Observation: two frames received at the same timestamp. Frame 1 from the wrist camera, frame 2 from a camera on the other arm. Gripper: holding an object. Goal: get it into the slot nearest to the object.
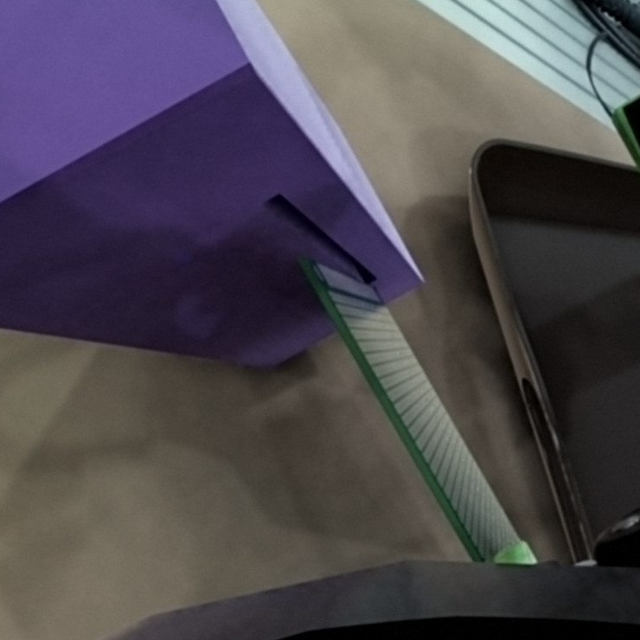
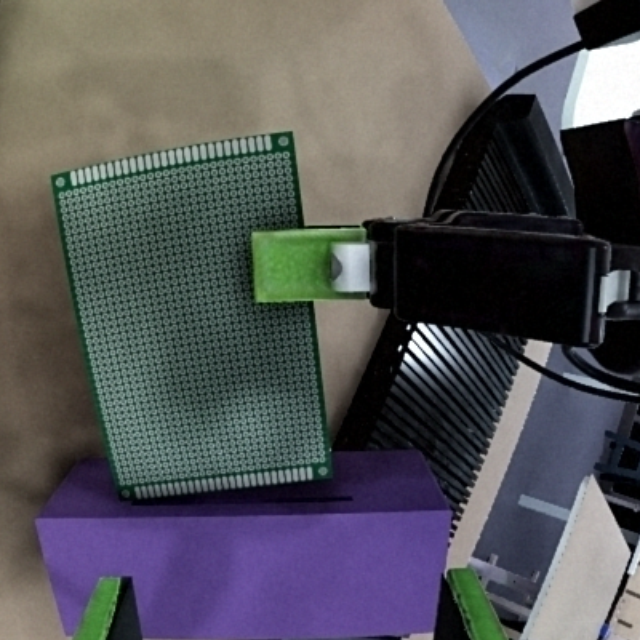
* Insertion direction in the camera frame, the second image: [0.02, 0.92, 0.40]
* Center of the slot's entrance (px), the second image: (240, 501)
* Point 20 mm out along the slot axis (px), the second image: (237, 451)
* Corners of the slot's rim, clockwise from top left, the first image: (259, 204), (279, 193), (377, 278), (365, 285)
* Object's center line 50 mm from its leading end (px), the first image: (455, 467)
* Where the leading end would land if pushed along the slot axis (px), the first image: (335, 259)
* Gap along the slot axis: 4.5 mm
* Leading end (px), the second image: (223, 489)
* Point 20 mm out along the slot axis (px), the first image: (378, 332)
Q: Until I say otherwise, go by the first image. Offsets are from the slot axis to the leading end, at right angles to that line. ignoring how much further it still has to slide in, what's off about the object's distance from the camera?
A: it's too far
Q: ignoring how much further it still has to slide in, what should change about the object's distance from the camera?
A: make it closer
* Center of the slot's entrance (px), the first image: (333, 251)
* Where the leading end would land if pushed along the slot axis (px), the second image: (224, 500)
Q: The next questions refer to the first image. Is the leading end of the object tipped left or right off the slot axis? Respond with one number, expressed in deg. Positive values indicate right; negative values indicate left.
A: -1
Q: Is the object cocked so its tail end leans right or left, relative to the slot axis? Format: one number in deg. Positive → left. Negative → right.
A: -1
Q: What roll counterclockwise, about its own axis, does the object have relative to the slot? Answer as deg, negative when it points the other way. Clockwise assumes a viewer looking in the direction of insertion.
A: 0
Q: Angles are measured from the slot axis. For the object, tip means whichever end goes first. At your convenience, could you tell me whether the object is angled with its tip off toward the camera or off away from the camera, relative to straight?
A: Toward
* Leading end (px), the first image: (345, 276)
